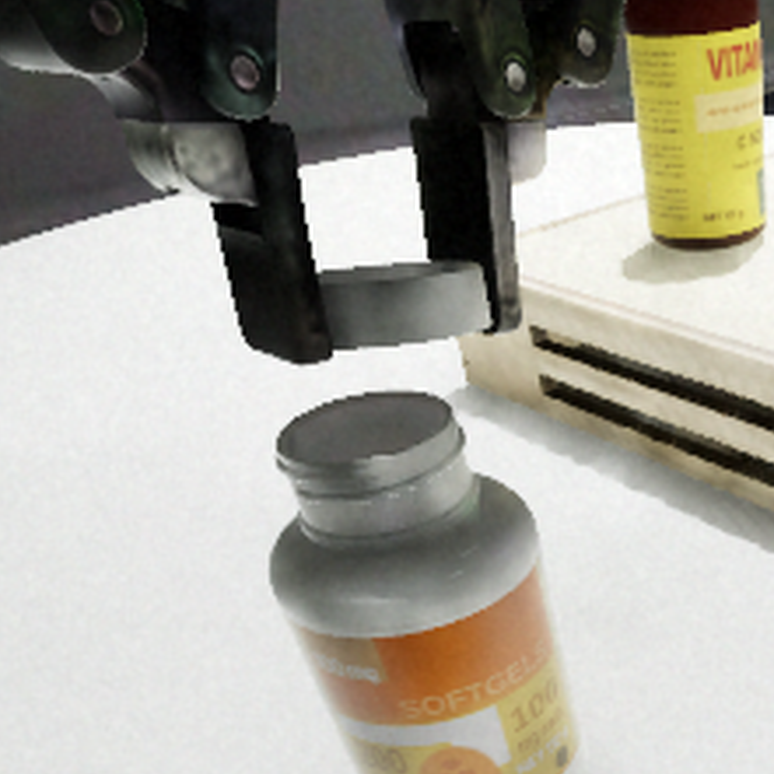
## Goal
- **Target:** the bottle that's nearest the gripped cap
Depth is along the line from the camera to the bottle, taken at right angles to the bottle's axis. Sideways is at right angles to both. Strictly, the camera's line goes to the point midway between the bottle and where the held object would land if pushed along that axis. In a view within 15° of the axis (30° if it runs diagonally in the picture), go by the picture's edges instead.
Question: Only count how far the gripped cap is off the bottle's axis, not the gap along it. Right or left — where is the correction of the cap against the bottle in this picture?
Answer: Left

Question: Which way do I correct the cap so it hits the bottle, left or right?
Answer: left

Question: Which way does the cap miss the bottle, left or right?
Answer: right

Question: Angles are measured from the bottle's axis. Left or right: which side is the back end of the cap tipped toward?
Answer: Right

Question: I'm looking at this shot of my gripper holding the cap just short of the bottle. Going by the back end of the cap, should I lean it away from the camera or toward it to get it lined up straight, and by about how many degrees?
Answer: Toward the camera, 10°

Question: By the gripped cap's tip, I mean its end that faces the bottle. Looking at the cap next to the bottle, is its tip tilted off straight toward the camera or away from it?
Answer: Its tip is tilted off toward the camera.

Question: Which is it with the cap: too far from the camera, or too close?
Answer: Too far from the camera, 13.7 mm.
